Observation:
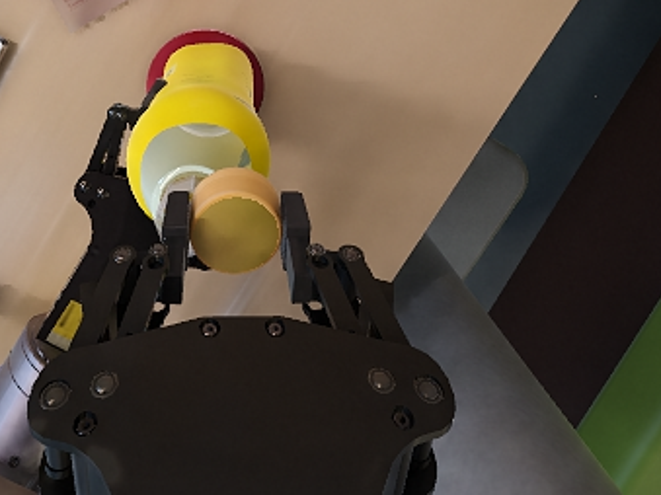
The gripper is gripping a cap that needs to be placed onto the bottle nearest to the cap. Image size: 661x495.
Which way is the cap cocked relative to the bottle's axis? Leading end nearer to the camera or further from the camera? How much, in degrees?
Nearer, 7°

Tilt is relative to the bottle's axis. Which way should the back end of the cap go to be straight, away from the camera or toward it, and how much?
Toward the camera, 7 degrees.

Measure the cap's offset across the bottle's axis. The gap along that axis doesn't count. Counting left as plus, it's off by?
-15.5 mm

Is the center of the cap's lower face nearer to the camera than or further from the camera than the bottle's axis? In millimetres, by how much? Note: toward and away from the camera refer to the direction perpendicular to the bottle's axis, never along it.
Nearer, 8.7 mm

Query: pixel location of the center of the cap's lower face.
(234, 207)

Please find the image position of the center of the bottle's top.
(190, 223)

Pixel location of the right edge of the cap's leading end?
(279, 208)

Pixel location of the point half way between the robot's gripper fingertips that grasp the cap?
(235, 218)

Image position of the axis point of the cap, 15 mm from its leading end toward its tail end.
(236, 233)

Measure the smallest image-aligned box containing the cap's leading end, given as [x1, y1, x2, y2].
[189, 166, 279, 246]

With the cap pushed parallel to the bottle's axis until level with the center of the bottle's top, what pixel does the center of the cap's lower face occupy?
(234, 201)

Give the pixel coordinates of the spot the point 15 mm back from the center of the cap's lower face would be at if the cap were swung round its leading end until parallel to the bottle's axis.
(235, 228)
